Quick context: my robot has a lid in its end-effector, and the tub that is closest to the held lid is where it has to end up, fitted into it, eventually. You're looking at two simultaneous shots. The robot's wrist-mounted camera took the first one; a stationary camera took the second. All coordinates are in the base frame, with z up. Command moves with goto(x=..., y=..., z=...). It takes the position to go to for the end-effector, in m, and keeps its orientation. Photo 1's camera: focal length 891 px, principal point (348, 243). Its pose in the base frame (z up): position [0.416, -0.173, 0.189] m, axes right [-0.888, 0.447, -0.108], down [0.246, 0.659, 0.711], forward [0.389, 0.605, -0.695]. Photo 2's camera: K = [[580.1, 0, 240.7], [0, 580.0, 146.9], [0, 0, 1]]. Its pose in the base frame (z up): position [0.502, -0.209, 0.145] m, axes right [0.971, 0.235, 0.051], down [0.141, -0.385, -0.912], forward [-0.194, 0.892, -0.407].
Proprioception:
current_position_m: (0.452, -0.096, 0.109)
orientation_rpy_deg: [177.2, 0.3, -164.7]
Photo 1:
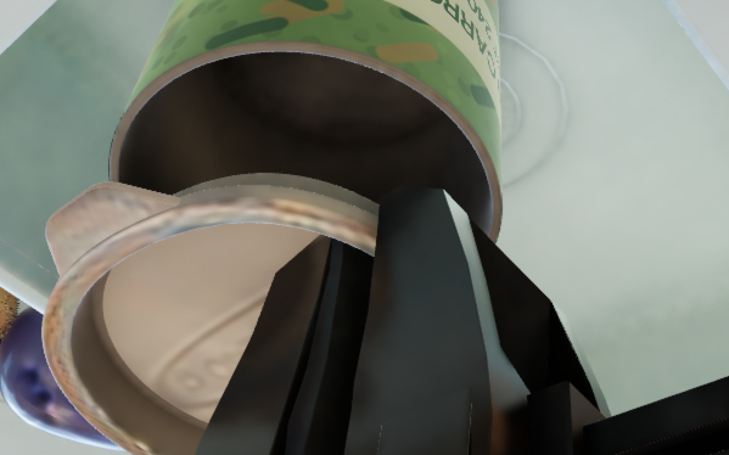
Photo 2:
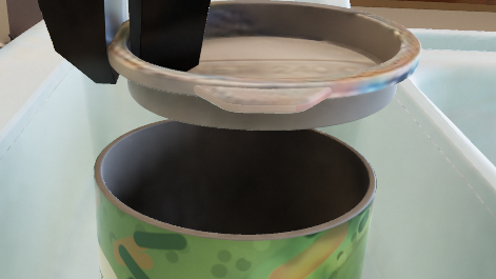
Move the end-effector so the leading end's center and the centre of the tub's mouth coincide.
goto(x=0.448, y=-0.100, z=0.090)
